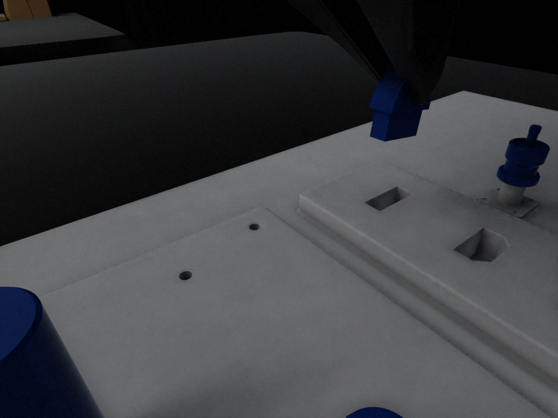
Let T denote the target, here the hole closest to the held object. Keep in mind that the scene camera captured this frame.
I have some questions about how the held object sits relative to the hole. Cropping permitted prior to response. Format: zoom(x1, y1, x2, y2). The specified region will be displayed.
zoom(260, 70, 470, 280)
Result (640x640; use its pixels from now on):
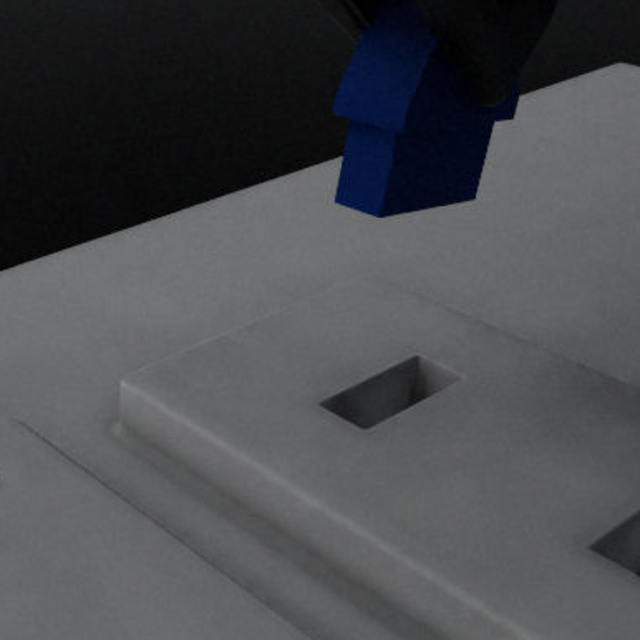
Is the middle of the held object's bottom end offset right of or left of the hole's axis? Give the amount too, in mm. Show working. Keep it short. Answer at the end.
Leading end at (406, 201), hole at (393, 389)
Gap along the axis ≈ 24.6 mm
Pushed straight in, it lands at (377, 383)
Its miss has a component of 16.2 px left
Scale that way ≈ 8.17 px/mm
Offset = 16.2 / 8.17 = 2.0 mm
Final answer: left, 2.0 mm
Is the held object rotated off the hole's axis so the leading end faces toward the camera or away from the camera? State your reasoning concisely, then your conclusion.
If it were straight, the held object would be seen about 69° from end-on
It's seen about 76° from end-on
Its top leans 76 - 69 = 7° away from the camera, so its leading end points toward the camera
Final answer: toward
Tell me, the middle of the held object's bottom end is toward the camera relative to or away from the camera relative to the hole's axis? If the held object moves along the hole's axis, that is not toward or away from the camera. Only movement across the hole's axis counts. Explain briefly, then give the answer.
Leading end at (406, 201), hole at (393, 389)
Gap along the axis ≈ 24.6 mm
Pushed straight in, it lands at (377, 383)
Its miss has a component of 4.2 px away from the camera
Scale that way ≈ 3.99 px/mm
Offset = 4.2 / 3.99 = 1.1 mm
Final answer: away
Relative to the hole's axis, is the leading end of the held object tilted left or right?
left
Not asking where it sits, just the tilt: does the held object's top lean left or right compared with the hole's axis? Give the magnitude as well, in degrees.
right, 3°
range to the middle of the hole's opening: 14.6 cm
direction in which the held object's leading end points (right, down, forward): [-0.07, 0.89, 0.45]
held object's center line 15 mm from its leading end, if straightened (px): (426, 69)
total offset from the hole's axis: 2.2 mm
